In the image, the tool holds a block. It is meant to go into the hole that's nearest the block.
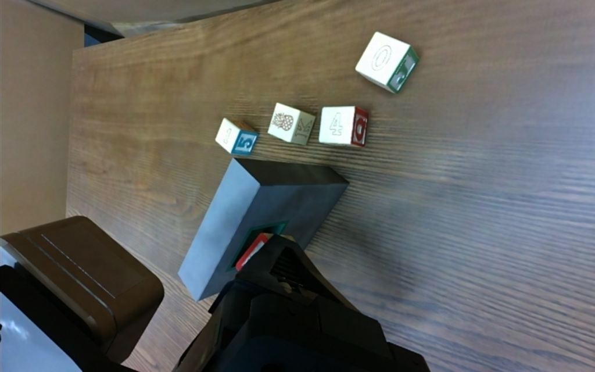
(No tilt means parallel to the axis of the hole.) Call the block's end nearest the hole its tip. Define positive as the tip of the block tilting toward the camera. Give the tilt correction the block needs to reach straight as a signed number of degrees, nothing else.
5.8
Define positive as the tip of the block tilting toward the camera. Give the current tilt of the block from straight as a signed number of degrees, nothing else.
-5.8
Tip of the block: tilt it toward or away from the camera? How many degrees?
Toward, 5.8°
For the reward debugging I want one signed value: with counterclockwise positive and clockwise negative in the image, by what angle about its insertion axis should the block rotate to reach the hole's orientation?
10.2°
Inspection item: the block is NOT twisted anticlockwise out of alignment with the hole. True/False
True
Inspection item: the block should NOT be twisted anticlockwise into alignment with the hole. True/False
False
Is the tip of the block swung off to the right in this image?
Yes.
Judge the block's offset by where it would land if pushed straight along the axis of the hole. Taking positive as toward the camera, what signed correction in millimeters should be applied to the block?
-16.4 mm
